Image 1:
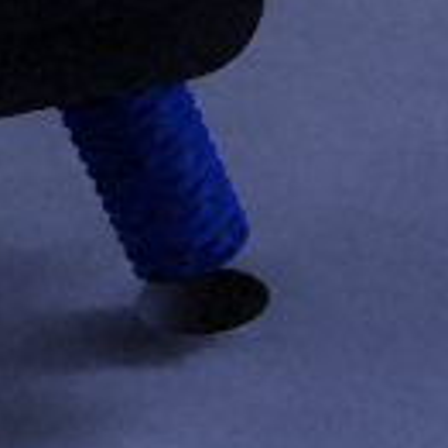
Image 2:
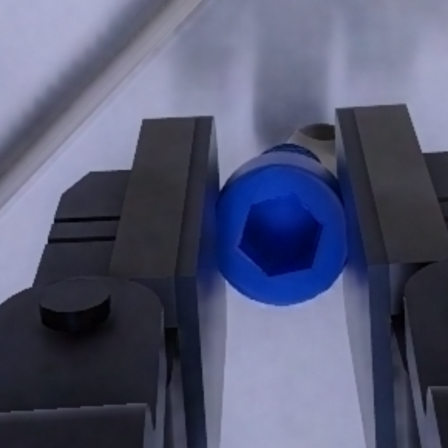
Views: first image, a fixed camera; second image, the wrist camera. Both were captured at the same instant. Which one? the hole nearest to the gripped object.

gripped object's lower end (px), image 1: (193, 251)
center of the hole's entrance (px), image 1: (201, 298)
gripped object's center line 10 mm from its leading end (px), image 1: (134, 124)
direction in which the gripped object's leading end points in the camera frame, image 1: [0.36, 0.80, 0.48]
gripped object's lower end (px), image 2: (288, 181)
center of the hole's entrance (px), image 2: (322, 161)
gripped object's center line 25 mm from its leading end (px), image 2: (280, 229)
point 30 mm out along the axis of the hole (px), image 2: (316, 312)
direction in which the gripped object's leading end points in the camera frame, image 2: [0.05, 0.03, 1.00]
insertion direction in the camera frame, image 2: [0.06, -0.29, 0.96]
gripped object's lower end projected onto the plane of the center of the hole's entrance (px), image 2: (290, 157)
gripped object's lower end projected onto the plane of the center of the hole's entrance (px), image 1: (198, 326)
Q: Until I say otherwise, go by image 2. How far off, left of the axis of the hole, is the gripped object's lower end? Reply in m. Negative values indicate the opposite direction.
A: 0.0036
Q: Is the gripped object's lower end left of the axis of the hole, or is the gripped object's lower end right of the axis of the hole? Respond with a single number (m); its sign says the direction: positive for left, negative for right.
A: 0.0036
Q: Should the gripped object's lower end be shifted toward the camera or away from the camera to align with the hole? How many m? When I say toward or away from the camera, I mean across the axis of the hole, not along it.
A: away, 0.0003 m
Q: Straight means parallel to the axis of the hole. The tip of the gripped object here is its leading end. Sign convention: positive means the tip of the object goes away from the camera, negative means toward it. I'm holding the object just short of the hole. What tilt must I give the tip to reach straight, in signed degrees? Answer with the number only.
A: -18.1
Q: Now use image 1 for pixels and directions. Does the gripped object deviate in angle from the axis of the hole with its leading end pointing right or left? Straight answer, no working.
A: right
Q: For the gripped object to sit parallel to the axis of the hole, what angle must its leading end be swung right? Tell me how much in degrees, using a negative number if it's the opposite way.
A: -18.1
